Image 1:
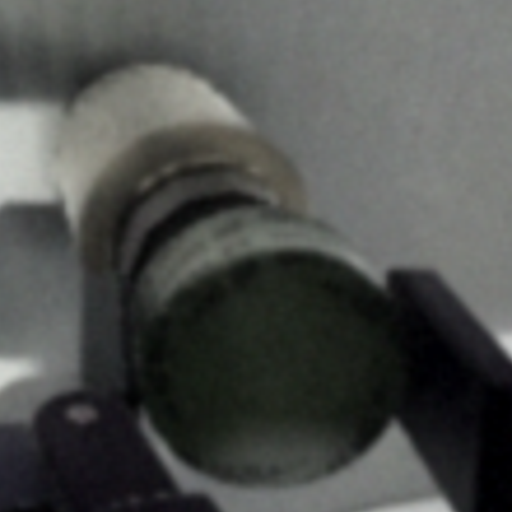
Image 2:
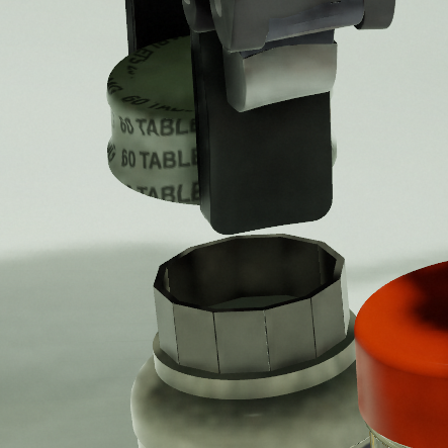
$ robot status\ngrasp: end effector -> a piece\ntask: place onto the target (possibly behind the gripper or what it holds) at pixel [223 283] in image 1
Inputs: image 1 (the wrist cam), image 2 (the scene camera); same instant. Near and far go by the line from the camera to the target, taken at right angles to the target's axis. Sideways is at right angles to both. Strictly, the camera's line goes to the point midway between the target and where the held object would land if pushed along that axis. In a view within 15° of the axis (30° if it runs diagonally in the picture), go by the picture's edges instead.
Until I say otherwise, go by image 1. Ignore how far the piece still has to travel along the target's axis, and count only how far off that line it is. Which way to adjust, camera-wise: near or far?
Far.

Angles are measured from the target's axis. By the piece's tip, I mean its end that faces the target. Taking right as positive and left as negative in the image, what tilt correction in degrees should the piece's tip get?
-5.4°

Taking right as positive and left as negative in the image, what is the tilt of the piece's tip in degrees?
5.4°

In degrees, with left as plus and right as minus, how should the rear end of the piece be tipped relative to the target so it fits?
-5.4°
